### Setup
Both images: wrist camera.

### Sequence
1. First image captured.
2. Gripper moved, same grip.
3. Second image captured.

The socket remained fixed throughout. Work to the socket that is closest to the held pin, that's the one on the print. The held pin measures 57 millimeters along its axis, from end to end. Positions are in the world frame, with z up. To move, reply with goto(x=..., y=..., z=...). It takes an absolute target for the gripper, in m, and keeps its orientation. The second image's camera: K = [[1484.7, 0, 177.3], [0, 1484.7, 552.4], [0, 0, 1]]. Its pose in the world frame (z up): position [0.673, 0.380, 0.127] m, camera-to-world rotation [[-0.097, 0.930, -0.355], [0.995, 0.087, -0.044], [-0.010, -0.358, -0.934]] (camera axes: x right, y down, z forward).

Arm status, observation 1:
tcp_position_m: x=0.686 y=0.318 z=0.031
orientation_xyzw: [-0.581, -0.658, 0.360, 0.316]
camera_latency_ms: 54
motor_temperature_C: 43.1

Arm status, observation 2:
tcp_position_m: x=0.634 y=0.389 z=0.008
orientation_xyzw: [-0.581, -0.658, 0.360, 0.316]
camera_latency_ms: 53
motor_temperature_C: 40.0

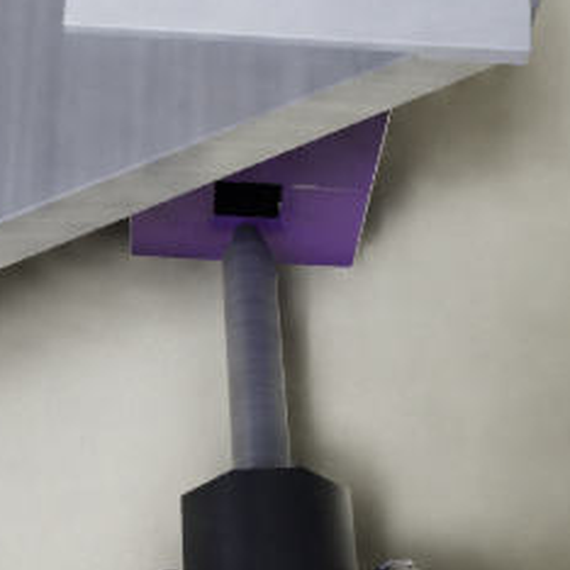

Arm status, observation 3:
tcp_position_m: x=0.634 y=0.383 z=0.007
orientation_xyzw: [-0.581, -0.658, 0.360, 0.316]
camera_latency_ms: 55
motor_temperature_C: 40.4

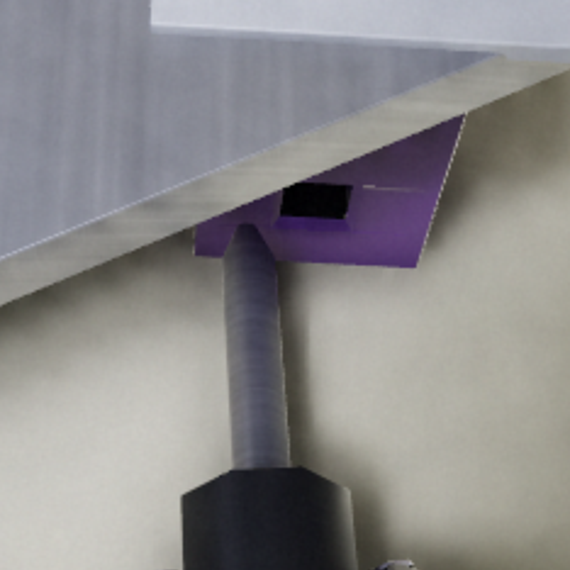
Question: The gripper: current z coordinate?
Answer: 0.007 m
